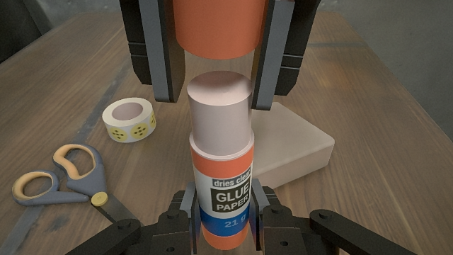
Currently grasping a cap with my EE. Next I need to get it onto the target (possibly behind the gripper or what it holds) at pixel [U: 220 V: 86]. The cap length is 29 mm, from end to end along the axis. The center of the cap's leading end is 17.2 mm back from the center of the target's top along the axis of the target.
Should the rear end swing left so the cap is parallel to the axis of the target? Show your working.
Lower end at (217, 35)
10 mm back along its center line: (218, 4)
If it were straight, that would be at (216, 2)
The difference has a component of 2.1 px right
At about 3.33 px/mm, that's 2.1 / 3.33 = 0.6 mm
Its rear end leans asin(0.6 / 10) = 3° that way, so its lower end points left
Answer: yes
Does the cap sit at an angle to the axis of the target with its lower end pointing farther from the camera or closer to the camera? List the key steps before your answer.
If it were straight, the cap would be seen about 69° from end-on
It's seen about 60° from end-on
Its rear end leans 69 - 60 = 9° closer to the camera, so its lower end points farther from the camera
Answer: farther
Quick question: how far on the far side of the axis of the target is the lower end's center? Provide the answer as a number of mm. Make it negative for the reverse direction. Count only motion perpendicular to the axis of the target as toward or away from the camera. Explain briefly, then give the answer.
Lower end at (217, 35), target at (220, 86)
Gap along the axis ≈ 17.2 mm
Pushed straight on, it lands at (219, 81)
Its miss has a component of 4.5 px farther from the camera
Scale that way ≈ 1.43 px/mm
Offset = 4.5 / 1.43 = 3.1 mm
Answer: 3.1
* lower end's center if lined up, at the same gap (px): (218, 39)
